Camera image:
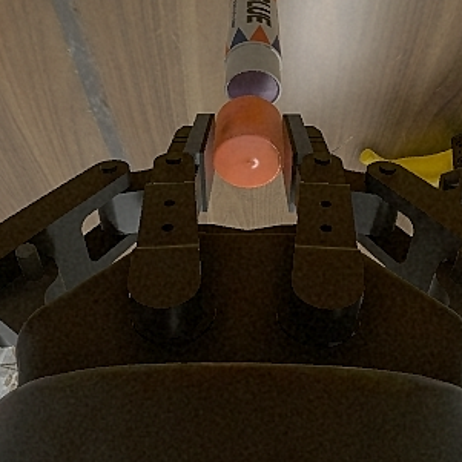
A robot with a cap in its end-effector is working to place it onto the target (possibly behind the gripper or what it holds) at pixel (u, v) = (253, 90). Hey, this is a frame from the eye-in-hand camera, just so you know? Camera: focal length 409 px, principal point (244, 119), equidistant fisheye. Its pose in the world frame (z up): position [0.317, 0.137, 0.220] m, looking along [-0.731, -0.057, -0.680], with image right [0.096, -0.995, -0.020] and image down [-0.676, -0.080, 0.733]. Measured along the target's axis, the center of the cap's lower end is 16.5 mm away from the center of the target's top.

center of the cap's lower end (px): (249, 124)
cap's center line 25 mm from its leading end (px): (248, 163)
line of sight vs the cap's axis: 34°
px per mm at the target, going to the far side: 1.7
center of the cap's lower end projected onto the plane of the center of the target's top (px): (249, 96)
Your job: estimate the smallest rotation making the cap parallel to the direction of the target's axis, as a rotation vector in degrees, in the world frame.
[1, -13, 0]
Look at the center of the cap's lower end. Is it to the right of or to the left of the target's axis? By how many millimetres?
left, 1.5 mm
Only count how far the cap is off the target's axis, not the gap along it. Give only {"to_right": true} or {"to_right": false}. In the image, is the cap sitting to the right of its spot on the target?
{"to_right": false}
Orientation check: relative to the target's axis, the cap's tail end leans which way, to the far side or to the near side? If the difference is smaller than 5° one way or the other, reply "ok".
near side
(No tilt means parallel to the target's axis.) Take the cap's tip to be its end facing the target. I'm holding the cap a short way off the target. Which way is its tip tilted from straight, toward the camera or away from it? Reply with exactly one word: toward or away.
away
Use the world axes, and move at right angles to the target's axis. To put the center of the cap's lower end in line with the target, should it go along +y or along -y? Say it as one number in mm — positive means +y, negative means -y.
-1.2
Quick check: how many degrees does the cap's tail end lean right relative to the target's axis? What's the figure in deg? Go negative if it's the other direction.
0
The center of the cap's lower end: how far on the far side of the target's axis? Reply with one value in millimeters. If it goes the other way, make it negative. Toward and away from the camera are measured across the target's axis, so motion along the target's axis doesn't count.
3.1
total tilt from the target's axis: 13°
